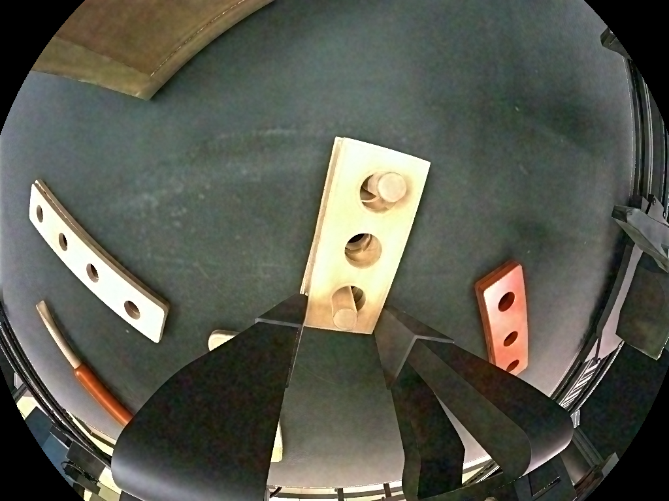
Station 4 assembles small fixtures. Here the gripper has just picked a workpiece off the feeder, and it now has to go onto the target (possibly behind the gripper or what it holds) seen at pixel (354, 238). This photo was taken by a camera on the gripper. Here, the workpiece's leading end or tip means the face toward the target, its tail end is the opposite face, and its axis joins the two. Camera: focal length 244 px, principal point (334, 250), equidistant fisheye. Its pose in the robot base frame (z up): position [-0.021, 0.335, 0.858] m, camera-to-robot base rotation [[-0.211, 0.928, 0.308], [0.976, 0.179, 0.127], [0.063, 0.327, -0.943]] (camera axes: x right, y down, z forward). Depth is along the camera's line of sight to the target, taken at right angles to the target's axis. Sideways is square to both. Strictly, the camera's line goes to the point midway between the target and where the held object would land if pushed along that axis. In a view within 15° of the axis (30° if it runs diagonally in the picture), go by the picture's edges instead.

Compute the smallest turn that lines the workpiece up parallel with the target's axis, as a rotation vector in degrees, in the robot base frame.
[1, -4, 0]
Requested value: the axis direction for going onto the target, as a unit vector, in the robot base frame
[0.00, 0.00, -1.00]
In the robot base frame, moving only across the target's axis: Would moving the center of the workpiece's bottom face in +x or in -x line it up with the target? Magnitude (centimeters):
-x, 0.1 cm
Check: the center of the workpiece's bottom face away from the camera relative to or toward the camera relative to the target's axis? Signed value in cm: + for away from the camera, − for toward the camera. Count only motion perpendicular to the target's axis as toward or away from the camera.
0.2
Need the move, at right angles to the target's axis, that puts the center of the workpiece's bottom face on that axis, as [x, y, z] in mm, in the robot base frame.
[-1.3, -1.5, 0.0]
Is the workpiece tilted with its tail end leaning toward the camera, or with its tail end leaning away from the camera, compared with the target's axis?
Away
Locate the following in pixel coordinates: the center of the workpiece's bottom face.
(359, 247)
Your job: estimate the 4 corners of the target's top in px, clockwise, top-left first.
(335, 135), (414, 156), (367, 321), (299, 311)
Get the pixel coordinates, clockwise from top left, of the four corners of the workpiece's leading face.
(342, 138), (424, 161), (369, 326), (303, 318)
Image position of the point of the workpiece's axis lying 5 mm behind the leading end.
(361, 252)
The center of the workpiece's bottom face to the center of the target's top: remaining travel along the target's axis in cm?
0.5 cm
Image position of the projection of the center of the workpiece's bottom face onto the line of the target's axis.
(356, 242)
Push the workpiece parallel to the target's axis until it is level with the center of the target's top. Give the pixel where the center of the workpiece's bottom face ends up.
(357, 242)
